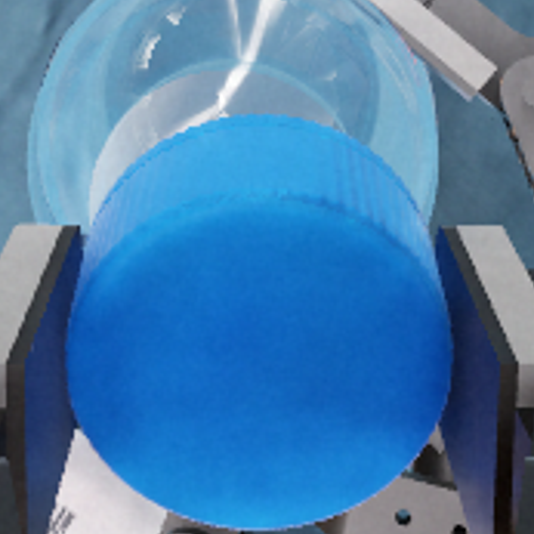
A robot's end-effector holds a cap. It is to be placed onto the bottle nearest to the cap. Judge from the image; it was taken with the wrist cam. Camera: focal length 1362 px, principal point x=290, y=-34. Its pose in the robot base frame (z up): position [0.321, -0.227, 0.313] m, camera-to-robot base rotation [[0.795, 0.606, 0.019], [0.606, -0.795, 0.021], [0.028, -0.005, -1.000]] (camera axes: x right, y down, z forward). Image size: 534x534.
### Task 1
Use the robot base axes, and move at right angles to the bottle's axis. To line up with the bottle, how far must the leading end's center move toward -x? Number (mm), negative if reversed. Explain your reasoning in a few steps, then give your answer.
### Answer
Move to the right ≈ -3.8 mm, along [0.80, 0.61, 0.00]
Move toward the bottom of the picture ≈ -6.5 mm, along [0.61, -0.80, 0.00]
x: -3.8 × 0.8 + -6.5 × 0.61 = -7.0 mm
Answer: 7.0
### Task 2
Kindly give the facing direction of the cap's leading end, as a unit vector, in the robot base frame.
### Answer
[-0.18, 0.24, -0.96]
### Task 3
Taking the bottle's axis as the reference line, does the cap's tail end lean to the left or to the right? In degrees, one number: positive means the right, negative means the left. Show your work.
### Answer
Leading end at x=259, y=273
20 mm back along its center line: x=259, y=373
If it were straight, that would be at x=260, y=317
The difference has a component of 0.5 px to the left
At about 9.81 px/mm, that's 0.5 / 9.81 = 0.1 mm
Its tail end leans asin(0.1 / 20) = 0° that way
Answer: 0
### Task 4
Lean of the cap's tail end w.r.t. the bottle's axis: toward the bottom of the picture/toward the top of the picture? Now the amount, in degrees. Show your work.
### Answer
Leading end at x=259, y=273
20 mm back along its center line: x=259, y=373
If it were straight, that would be at x=260, y=317
The difference has a component of 58.0 px toward the bottom of the picture
At about 9.82 px/mm, that's 58.0 / 9.82 = 5.9 mm
Its tail end leans asin(5.9 / 20) = 17° that way, so its leading end points toward the top of the picture
Answer: Down, 17°
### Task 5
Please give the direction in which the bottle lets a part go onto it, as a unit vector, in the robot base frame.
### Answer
[0.00, 0.00, -1.00]
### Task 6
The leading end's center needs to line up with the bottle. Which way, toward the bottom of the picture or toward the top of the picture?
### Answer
Up
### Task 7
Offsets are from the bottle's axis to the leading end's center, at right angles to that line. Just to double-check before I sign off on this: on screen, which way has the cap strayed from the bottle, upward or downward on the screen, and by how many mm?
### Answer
Downward, 6.5 mm
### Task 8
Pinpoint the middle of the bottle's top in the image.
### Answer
x=227, y=208
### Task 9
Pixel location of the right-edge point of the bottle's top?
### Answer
x=367, y=207
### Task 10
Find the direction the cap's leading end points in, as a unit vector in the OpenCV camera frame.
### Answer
[-0.02, -0.29, 0.96]
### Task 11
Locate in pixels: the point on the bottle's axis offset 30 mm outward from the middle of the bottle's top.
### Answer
x=222, y=260
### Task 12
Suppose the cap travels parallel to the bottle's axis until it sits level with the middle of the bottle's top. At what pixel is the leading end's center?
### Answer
x=258, y=261
